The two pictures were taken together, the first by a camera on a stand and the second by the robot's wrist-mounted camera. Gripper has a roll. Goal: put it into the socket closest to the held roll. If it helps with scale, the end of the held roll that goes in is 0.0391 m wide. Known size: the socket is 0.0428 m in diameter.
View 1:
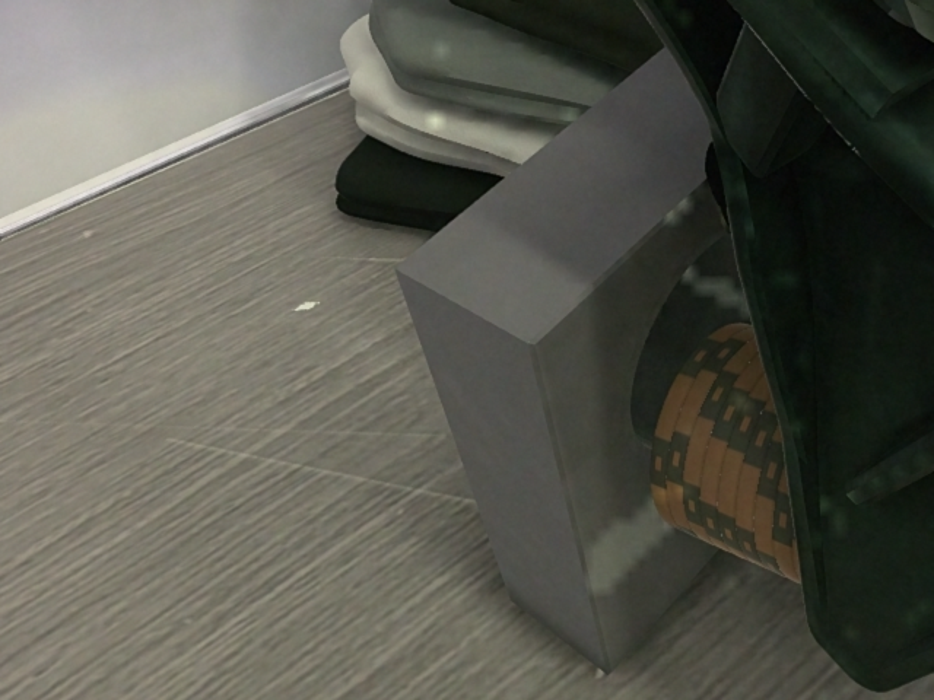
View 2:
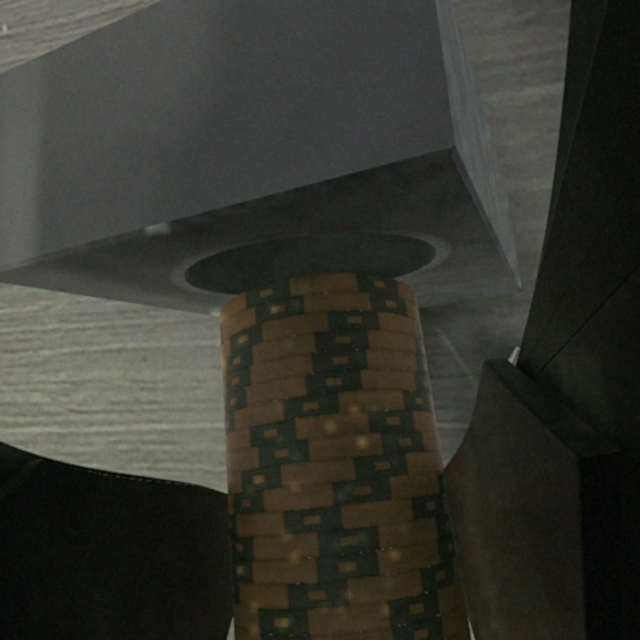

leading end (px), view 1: (714, 427)
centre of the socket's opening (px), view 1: (707, 342)
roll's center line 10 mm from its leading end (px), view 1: (763, 444)
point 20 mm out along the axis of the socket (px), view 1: (808, 391)
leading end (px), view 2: (318, 310)
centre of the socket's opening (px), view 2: (311, 270)
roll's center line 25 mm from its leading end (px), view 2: (330, 437)
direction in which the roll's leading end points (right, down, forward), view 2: [-0.10, -0.95, 0.30]
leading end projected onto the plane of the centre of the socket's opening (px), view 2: (315, 287)
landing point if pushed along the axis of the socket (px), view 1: (692, 415)
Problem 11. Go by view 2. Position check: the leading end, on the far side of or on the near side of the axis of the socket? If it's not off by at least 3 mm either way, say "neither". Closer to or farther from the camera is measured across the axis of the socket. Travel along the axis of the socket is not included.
far side
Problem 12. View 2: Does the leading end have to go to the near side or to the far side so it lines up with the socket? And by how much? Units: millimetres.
15.8 mm to the near side
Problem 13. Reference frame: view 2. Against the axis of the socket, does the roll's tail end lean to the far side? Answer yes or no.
no
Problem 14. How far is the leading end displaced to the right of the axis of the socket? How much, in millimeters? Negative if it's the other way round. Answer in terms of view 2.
0.6
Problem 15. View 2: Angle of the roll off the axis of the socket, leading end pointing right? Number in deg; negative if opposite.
0.0
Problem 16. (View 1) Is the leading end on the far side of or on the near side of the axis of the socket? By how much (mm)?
9.2 mm to the far side
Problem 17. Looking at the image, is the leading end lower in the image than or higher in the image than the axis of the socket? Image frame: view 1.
lower
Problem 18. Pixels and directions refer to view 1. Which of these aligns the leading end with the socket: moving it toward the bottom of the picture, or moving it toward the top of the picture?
up
